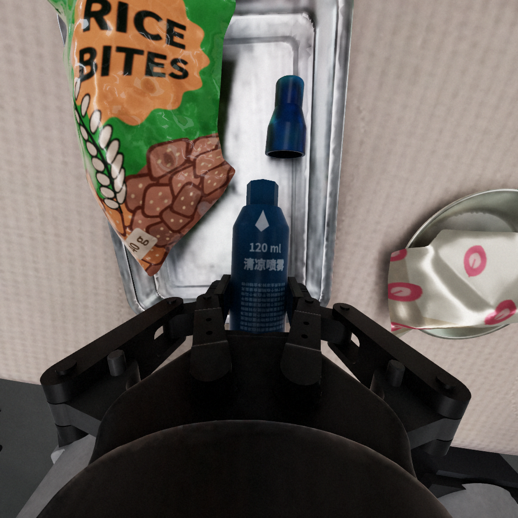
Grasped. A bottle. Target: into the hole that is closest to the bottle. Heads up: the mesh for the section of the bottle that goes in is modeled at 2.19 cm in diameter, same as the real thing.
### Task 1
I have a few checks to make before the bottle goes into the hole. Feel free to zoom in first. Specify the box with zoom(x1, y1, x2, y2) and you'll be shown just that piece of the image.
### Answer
zoom(130, 120, 310, 300)
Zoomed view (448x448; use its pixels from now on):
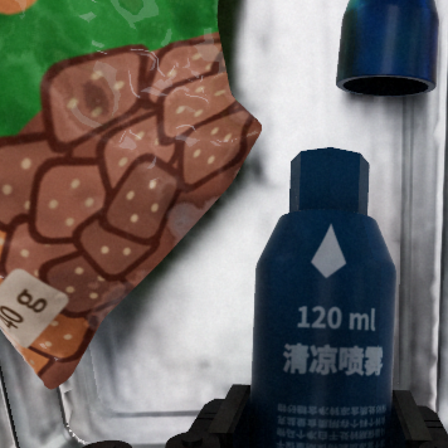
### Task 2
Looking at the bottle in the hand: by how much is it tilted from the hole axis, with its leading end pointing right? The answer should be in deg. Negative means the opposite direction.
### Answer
-1
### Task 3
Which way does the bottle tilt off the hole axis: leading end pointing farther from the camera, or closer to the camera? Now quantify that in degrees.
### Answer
16° farther
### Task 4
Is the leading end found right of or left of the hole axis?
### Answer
left
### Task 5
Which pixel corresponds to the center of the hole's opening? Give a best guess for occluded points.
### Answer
[385, 87]
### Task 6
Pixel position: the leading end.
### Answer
[330, 162]
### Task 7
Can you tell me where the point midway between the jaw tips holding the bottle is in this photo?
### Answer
[319, 422]
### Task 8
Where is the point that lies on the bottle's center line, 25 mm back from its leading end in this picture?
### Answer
[326, 246]
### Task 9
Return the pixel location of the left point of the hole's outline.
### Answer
[342, 85]
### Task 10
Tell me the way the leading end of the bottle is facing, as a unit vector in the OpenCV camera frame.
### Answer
[0.04, -1.00, -0.01]
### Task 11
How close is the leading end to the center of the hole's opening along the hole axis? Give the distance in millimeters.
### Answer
21.6 mm
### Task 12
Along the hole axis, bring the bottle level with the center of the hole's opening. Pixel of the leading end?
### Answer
[333, 82]
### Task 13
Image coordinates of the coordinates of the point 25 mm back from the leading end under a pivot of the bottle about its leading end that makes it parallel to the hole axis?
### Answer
[326, 247]
